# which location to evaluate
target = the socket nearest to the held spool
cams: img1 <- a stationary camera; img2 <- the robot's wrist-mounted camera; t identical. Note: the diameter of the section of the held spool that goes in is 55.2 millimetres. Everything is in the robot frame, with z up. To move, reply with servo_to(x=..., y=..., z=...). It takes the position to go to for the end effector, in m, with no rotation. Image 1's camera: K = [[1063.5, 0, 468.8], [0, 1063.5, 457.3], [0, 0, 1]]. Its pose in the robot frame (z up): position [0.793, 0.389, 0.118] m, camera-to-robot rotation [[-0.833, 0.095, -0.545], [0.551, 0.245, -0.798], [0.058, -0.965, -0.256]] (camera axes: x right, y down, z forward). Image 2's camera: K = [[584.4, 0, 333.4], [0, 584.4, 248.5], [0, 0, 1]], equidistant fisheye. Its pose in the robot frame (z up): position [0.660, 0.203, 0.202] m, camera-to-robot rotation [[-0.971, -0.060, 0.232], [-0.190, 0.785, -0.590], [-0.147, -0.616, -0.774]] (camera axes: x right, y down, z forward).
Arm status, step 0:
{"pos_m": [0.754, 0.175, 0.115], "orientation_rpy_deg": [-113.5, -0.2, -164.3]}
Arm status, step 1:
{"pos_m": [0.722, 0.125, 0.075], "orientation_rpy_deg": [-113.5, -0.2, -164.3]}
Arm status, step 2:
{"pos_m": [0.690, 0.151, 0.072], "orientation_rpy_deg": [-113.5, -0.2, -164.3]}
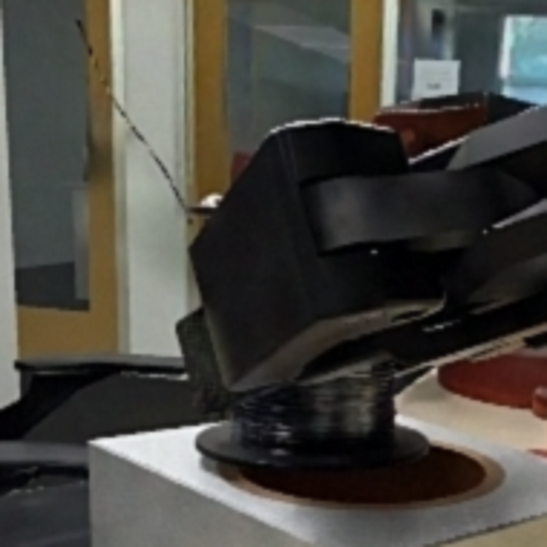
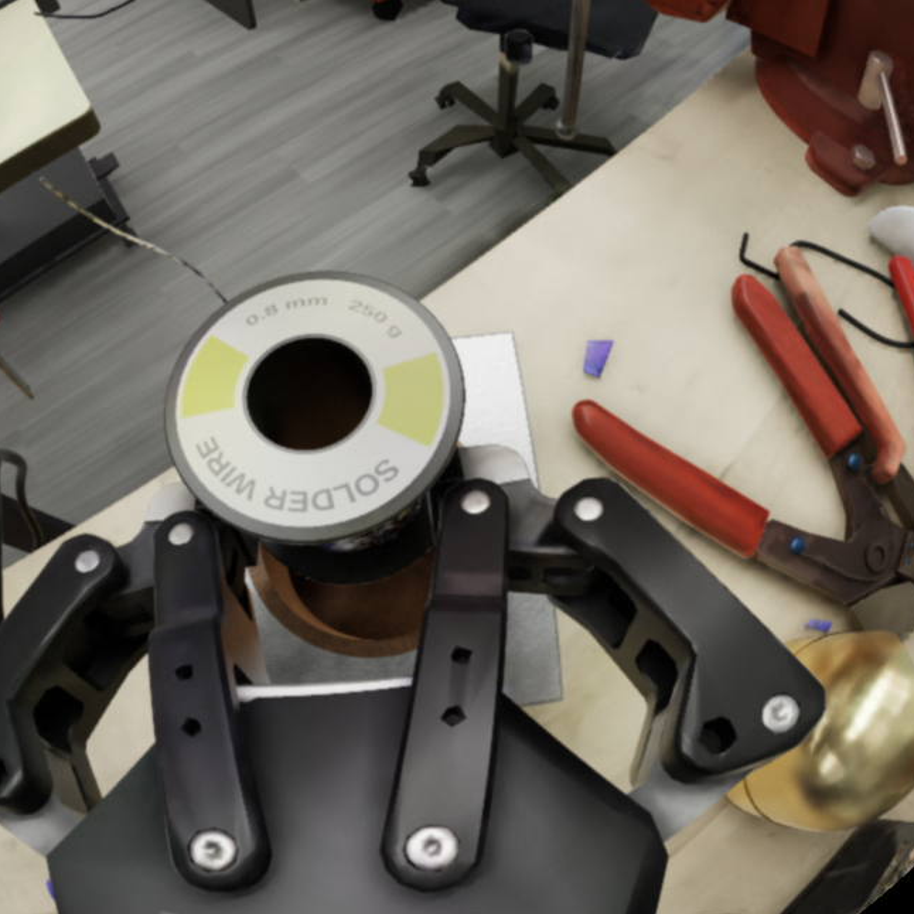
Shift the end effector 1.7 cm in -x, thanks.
servo_to(x=0.673, y=0.151, z=0.072)
